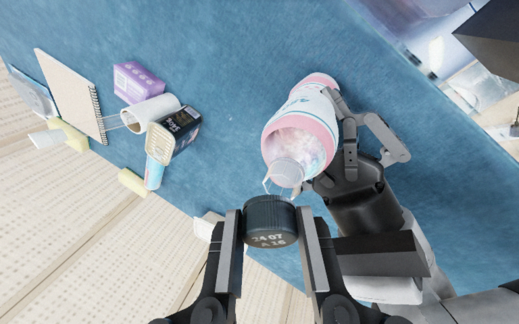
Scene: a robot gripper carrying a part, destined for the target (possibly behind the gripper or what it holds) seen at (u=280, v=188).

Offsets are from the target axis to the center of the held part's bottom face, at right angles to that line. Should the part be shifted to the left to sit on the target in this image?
No
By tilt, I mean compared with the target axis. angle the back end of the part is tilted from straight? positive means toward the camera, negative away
-6.2°
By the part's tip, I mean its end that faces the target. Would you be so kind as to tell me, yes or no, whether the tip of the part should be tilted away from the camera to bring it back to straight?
Yes
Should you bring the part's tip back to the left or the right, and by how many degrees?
The right, 21.5°
